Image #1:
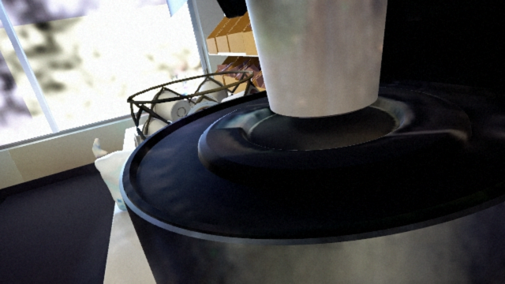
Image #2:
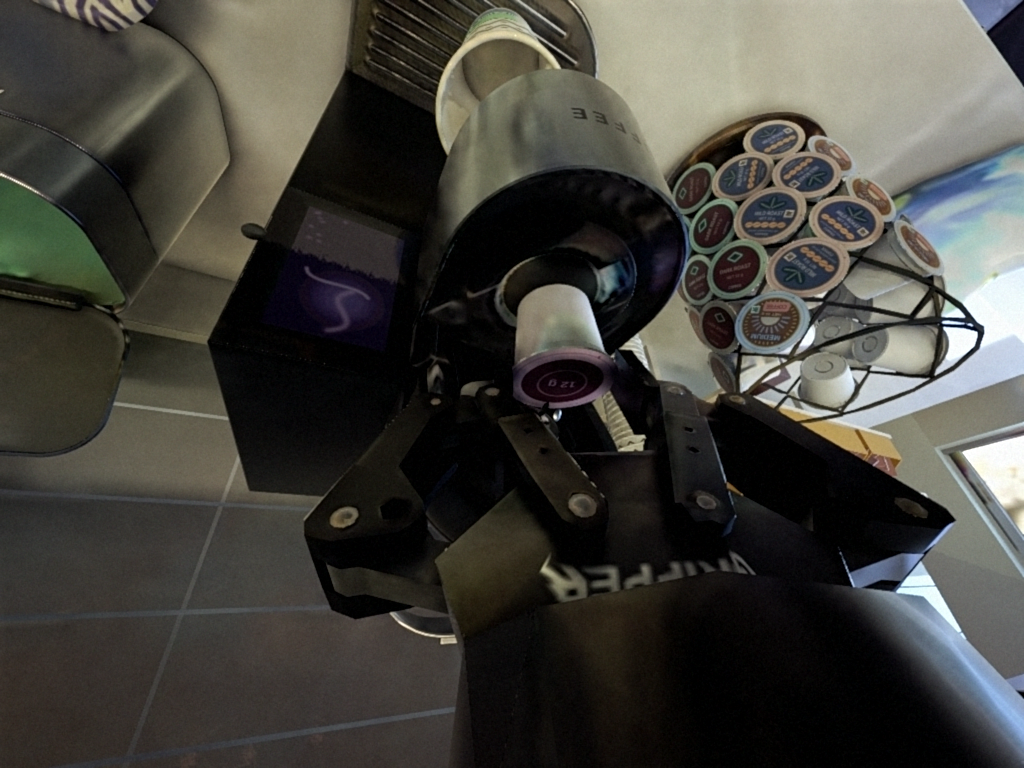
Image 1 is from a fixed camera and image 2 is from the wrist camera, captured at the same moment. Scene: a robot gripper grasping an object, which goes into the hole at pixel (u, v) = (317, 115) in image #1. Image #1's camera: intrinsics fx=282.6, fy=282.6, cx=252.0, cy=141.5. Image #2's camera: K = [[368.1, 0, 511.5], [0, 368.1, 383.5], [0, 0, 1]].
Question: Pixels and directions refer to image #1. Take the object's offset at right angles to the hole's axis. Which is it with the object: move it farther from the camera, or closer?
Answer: Move it closer to the camera, 5.6 mm.
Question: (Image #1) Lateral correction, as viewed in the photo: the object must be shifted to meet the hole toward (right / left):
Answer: Left
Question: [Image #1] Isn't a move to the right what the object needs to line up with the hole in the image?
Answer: No
